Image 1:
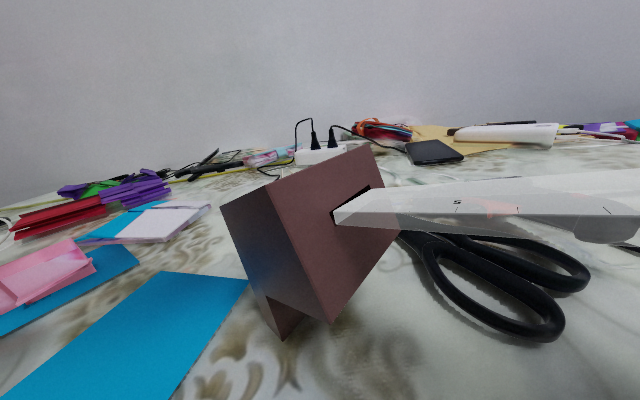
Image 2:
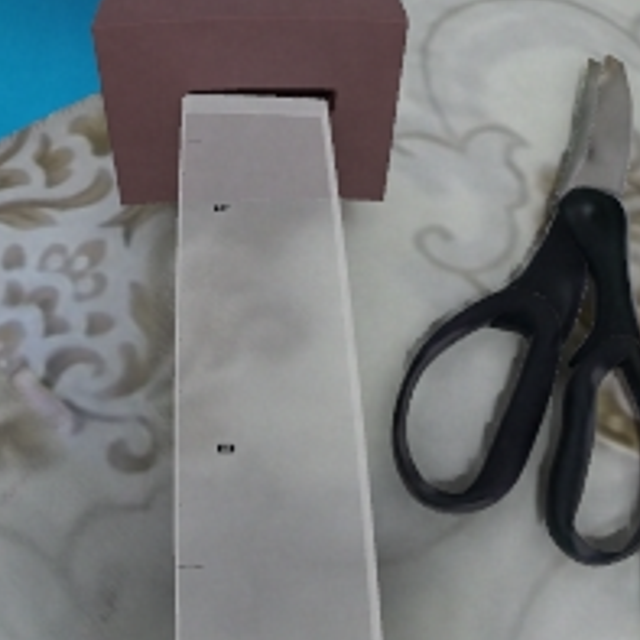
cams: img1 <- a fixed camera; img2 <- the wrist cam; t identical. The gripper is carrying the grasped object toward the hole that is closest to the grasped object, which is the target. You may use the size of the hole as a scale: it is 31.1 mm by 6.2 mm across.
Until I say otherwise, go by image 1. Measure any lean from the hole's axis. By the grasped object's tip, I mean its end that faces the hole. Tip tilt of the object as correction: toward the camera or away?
As correction, the tip should be tilted 4° away from the camera.
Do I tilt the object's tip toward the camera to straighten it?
No.
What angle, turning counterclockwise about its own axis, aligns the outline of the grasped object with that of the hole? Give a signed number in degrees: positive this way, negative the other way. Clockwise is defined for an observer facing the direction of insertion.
5
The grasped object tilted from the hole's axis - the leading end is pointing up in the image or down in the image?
up
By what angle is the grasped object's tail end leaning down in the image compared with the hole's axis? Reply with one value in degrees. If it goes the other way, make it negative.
8
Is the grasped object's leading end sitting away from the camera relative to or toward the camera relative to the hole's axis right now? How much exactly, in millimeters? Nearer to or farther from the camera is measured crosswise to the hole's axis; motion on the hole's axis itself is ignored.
toward, 1.7 mm
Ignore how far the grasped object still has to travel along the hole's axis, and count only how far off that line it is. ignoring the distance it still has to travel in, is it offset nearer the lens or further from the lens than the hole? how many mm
nearer the lens, 1.7 mm
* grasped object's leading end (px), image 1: (355,204)
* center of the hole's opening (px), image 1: (354,203)
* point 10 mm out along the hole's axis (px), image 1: (374,199)
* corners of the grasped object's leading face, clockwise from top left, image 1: (331,211), (371,188), (373,199), (334,225)
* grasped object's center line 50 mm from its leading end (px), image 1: (538,201)
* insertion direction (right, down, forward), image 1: [-0.66, 0.16, 0.74]
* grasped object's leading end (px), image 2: (254,104)
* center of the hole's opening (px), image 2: (263,99)
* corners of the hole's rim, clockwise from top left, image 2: (189,90), (336,89), (335,111), (190,113)
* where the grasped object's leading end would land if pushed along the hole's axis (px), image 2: (254,100)
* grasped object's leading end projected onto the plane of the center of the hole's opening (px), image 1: (351,205)
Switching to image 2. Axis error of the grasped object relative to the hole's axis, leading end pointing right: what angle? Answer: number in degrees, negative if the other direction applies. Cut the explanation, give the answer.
-1
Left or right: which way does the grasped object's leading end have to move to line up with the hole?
right
